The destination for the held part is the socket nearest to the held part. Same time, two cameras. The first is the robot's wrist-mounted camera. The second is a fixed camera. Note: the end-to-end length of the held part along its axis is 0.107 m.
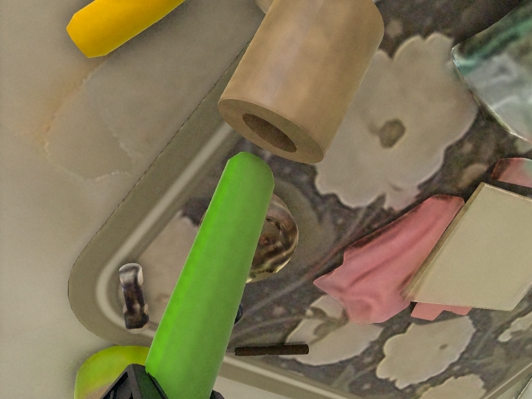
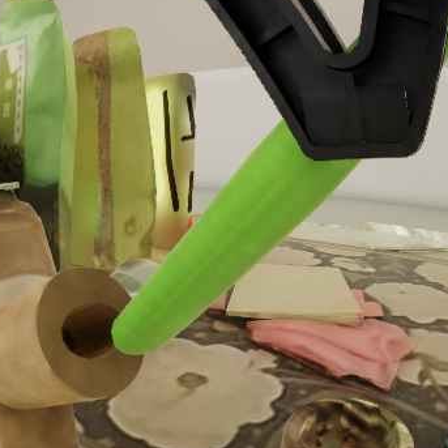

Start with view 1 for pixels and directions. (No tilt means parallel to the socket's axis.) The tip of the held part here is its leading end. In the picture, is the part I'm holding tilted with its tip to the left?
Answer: Yes
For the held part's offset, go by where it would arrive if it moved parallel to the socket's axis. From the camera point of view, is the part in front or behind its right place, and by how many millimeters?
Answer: Behind, 5.6 mm
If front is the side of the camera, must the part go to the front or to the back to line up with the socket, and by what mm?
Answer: To the front, 5.6 mm.
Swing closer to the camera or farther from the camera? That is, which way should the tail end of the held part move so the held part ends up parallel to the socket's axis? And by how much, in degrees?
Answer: 17° farther
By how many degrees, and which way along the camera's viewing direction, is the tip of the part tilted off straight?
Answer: 17° away from the camera
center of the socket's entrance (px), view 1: [269, 133]
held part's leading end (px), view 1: [255, 165]
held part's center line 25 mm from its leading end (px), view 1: [225, 250]
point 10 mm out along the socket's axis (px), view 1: [252, 167]
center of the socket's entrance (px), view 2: [95, 330]
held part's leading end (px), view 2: [135, 337]
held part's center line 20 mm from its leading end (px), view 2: [186, 284]
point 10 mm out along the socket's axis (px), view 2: [124, 319]
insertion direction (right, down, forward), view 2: [-0.68, 0.32, 0.66]
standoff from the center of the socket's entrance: 0.77 cm
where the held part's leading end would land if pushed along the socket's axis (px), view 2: [113, 344]
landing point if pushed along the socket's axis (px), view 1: [267, 140]
